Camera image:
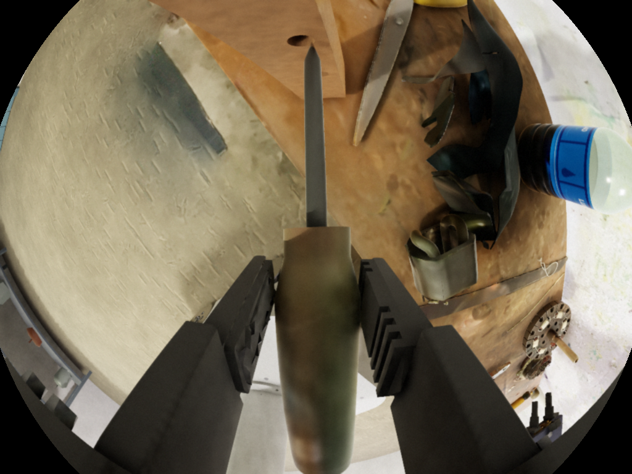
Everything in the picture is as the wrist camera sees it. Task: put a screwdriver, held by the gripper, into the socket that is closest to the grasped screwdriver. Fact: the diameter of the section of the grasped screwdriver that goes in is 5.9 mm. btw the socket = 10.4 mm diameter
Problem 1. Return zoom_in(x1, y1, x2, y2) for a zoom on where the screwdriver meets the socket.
zoom_in(270, 20, 370, 120)
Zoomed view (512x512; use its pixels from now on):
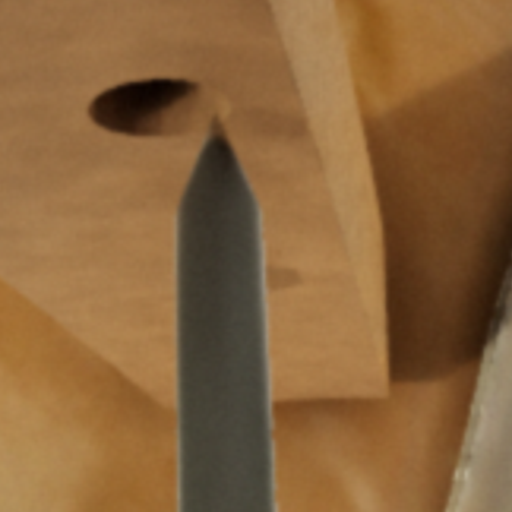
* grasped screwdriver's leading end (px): x=215, y=111
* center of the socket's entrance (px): x=159, y=109
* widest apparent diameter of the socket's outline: 141 px
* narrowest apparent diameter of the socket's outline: 57 px
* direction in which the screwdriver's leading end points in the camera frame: [-0.03, -1.00, 0.00]
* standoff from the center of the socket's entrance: 0.2 mm
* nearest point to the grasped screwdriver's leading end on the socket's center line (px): x=159, y=111
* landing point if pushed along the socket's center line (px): x=215, y=109

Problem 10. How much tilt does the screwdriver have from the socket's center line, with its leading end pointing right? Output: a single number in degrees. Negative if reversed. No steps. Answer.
0

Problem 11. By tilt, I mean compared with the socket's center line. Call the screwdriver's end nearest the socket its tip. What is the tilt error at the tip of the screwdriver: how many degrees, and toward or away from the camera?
21° away from the camera
